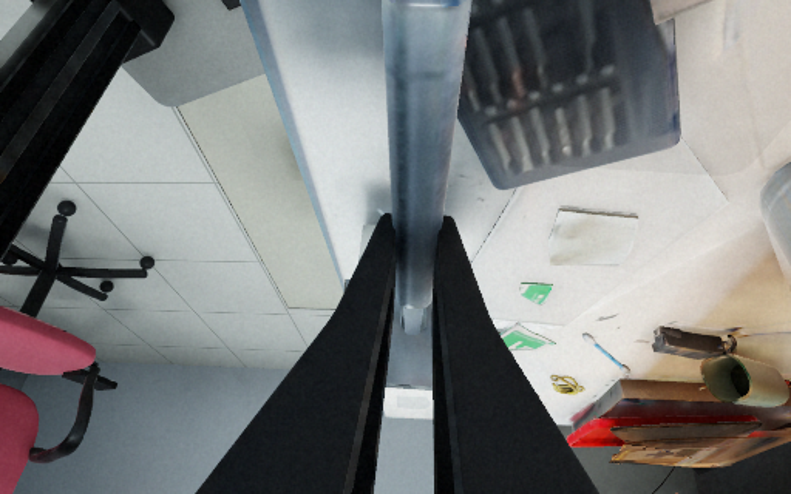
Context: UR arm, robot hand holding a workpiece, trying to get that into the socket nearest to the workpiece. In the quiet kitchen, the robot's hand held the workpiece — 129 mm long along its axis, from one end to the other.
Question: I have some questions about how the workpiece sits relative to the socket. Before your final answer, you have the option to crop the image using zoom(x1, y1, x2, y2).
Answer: zoom(310, 260, 470, 420)
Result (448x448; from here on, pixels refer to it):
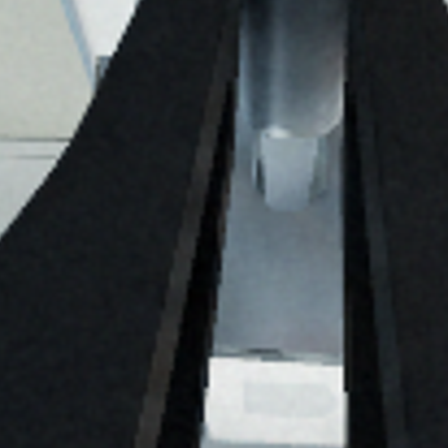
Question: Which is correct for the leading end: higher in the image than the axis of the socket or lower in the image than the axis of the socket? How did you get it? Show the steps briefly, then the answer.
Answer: Leading end at (287, 192), socket at (290, 162)
Gap along the axis ≈ 12.8 mm
Pushed straight in, it lands at (288, 207)
Its miss has a component of 44.8 px toward the bottom of the picture
Scale that way ≈ 7.41 px/mm
Offset = 44.8 / 7.41 = 6.0 mm
Answer: lower
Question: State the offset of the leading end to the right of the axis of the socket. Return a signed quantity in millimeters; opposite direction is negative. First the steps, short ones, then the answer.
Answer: Leading end at (287, 192), socket at (290, 162)
Gap along the axis ≈ 12.8 mm
Pushed straight in, it lands at (288, 207)
Its miss has a component of 2.6 px left
Scale that way ≈ 7.49 px/mm
Offset = 2.6 / 7.49 = 0.3 mm
Answer: -0.3
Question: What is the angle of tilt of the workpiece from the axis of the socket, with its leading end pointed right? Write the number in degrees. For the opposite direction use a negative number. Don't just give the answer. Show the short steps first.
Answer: Leading end at (287, 192)
30 mm back along its center line: (291, 100)
If it were straight, that would be at (283, 147)
The difference has a component of 7.9 px right
At about 9.63 px/mm, that's 7.9 / 9.63 = 0.8 mm
Its tail end leans asin(0.8 / 30) = 2° that way, so its leading end points left
Answer: -2
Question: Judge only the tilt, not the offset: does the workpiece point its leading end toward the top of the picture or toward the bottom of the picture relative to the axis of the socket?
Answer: down
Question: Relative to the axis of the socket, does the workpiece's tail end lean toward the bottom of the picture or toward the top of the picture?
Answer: up
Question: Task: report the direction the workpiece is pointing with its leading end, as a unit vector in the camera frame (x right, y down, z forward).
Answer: [0.02, 0.47, 0.88]
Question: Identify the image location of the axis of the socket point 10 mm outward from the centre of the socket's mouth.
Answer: (289, 148)
